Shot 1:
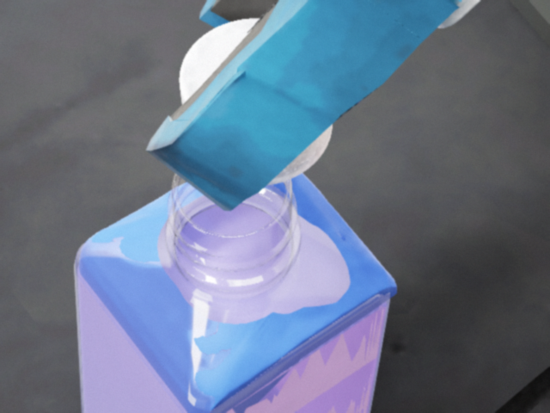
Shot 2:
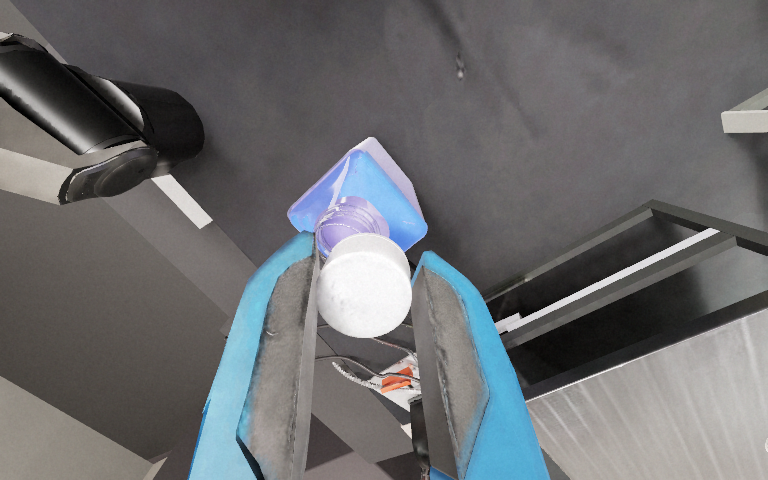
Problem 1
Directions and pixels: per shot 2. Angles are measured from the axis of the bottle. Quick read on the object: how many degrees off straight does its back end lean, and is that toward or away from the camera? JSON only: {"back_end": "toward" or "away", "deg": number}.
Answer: {"back_end": "toward", "deg": 7}
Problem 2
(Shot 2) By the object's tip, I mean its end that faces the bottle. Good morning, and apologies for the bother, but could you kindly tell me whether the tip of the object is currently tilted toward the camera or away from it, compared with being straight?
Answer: Away
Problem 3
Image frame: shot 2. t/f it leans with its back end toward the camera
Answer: true
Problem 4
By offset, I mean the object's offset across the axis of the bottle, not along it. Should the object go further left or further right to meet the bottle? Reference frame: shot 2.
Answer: left
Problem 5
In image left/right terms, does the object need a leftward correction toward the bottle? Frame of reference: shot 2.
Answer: Yes
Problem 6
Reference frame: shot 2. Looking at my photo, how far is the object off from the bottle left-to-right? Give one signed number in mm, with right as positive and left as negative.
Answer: +15.5 mm
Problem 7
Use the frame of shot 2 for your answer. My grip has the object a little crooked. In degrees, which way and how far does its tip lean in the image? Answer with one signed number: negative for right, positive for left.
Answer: -2°
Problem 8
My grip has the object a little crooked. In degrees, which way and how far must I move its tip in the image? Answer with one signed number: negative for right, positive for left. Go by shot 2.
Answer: 2°
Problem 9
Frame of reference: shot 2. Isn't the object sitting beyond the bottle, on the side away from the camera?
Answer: Yes
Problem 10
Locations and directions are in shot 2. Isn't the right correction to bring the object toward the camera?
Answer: Yes
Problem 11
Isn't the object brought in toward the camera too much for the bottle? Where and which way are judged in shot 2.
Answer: No
